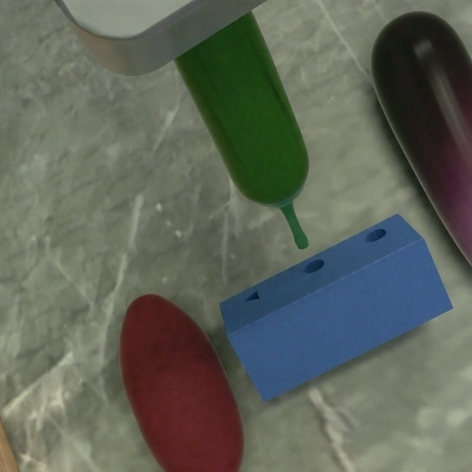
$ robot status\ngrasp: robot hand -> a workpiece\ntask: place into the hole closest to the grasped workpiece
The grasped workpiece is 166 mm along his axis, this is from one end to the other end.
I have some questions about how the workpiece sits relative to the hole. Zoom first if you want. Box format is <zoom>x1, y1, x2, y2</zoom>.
<zoom>250, 150, 380, 280</zoom>
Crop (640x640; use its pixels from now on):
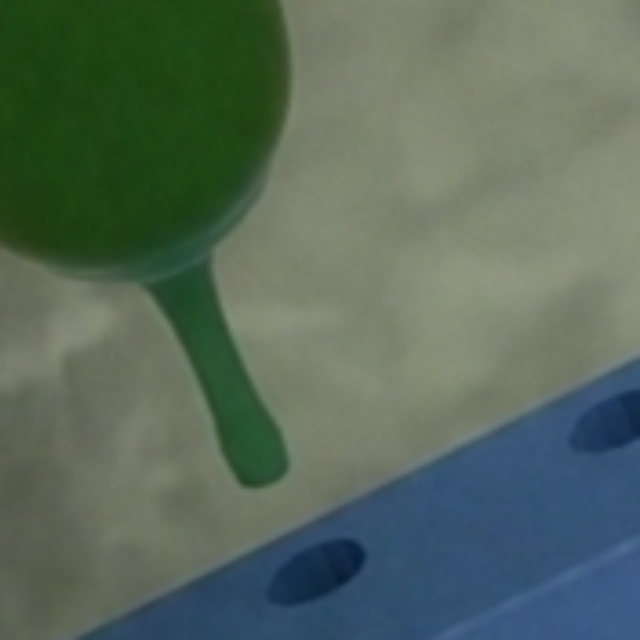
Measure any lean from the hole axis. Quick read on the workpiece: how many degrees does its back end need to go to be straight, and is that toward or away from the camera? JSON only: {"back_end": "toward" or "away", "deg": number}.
{"back_end": "away", "deg": 15}
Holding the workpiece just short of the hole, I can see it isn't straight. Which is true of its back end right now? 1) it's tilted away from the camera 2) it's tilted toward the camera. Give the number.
2
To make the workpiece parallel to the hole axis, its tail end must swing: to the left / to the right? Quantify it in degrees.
Left, 2°
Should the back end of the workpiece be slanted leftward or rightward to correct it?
It should be slanted leftward.
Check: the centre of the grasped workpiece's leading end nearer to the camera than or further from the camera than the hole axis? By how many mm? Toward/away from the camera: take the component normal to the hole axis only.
Nearer, 4.9 mm
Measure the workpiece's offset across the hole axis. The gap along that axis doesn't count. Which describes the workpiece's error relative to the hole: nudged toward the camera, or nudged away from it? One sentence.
It's nudged toward the camera.
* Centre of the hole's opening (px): (316, 571)
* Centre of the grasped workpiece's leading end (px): (263, 470)
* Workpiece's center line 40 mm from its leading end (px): (80, 62)
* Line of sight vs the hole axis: 64°
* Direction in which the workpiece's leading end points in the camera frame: [0.37, 0.71, 0.60]
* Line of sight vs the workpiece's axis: 51°
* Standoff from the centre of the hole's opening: 11.9 mm
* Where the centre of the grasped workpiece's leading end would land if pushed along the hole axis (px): (326, 598)
